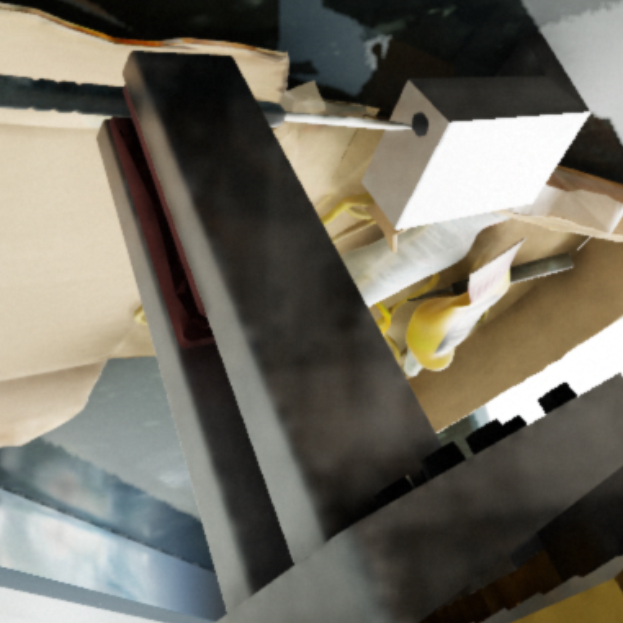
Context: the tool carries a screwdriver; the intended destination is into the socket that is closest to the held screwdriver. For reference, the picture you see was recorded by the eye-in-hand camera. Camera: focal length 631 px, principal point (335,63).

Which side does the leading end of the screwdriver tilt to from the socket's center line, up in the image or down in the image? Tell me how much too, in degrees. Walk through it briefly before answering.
Leading end at (410,127)
50 mm back along its center line: (189,108)
If it were straight, that would be at (188,143)
The difference has a component of 35.6 px up in the image
At about 5.91 px/mm, that's 35.6 / 5.91 = 6.0 mm
Its rear end leans asin(6.0 / 50) = 7° that way, so its leading end points down in the image
Answer: 7 degrees down

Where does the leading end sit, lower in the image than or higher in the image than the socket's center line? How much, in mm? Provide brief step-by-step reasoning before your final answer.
Leading end at (410,127), socket at (420,124)
Gap along the axis ≈ 3.1 mm
Pushed straight in, it lands at (421,126)
Its miss has a component of 1.9 px down in the image
Scale that way ≈ 4.62 px/mm
Offset = 1.9 / 4.62 = 0.4 mm
Answer: 0.4 mm lower

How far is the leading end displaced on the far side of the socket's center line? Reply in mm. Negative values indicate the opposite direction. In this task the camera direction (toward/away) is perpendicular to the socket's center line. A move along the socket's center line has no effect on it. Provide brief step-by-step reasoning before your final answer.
Leading end at (410,127), socket at (420,124)
Gap along the axis ≈ 3.1 mm
Pushed straight in, it lands at (421,126)
Its miss has a component of 0.8 px closer to the camera
Scale that way ≈ 3.12 px/mm
Offset = 0.8 / 3.12 = 0.3 mm
Answer: -0.3

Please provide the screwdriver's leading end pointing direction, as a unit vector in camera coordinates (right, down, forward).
[0.82, 0.12, 0.56]

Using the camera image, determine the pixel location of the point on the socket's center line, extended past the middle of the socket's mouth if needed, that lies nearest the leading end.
(409,125)
